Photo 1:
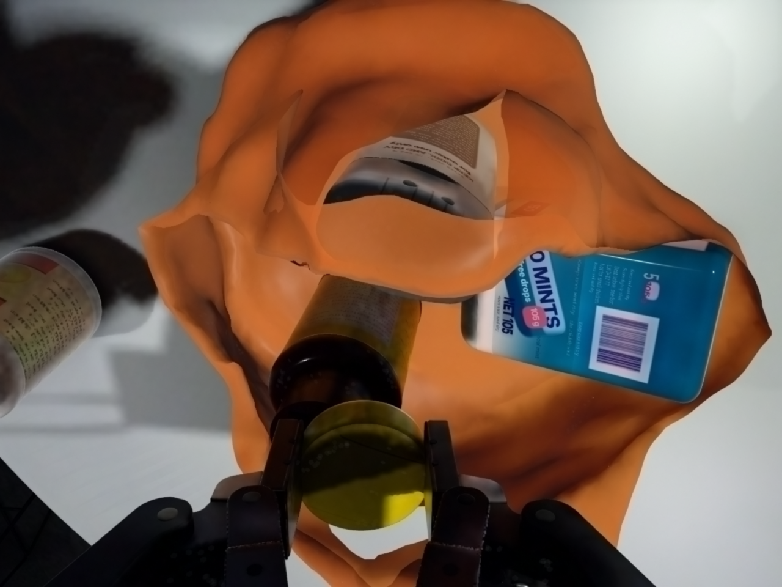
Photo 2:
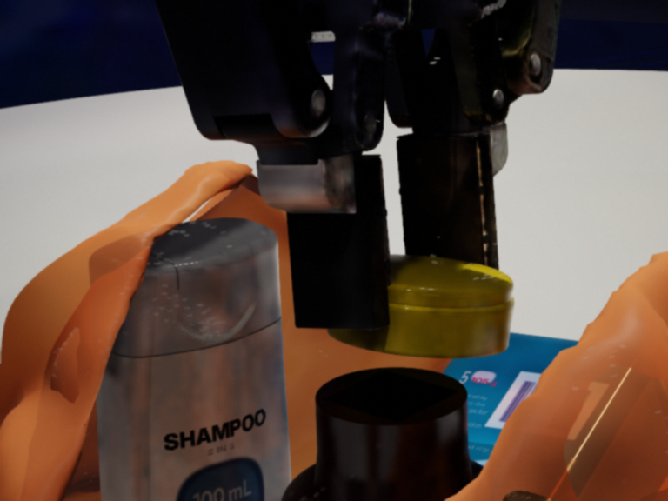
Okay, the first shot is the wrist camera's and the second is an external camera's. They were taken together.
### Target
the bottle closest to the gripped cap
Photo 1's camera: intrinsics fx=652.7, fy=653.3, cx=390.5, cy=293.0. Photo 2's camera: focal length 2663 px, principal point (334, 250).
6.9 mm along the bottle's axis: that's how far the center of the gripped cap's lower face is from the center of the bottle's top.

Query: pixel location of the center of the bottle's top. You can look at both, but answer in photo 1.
(317, 441)
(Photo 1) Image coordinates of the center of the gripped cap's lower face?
(362, 451)
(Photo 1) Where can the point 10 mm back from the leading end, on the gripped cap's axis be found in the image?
(363, 473)
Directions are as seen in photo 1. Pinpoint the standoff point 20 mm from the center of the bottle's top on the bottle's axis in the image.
(301, 483)
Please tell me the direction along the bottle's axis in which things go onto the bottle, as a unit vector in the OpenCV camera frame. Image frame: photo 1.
[0.14, -0.45, 0.88]
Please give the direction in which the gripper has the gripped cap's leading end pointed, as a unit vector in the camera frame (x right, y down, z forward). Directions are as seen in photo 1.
[-0.05, -0.46, 0.89]
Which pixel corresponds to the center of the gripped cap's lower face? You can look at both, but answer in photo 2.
(417, 337)
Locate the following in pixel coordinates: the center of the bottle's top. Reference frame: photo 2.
(391, 395)
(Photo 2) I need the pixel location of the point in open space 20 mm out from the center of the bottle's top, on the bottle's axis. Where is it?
(388, 308)
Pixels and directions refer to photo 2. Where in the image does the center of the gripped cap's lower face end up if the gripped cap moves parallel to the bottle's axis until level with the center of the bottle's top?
(418, 366)
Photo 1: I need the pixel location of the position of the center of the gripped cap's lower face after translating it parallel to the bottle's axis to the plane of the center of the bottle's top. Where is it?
(366, 437)
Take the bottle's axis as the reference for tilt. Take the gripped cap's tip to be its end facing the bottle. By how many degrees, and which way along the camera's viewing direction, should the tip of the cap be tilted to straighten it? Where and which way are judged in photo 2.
9° away from the camera
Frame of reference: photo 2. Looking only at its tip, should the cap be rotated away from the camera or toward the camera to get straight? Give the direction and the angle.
Away from the camera, 9°
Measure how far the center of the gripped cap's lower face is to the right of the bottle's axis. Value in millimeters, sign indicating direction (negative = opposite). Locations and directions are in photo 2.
6.1
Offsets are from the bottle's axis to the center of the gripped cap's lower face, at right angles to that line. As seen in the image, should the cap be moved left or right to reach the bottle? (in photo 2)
Left
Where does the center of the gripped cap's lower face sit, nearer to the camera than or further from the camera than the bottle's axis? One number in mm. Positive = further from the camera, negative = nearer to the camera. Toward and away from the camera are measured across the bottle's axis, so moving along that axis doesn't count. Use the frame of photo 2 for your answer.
16.1
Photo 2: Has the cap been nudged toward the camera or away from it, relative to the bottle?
Away from it
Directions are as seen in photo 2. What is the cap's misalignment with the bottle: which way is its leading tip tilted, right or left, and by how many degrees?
Left, 6 degrees
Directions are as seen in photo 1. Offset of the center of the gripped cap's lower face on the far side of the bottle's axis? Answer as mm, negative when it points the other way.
-8.2
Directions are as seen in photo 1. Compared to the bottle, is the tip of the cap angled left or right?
Left.
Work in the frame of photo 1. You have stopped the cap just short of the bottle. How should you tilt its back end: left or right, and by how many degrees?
Left, 11°
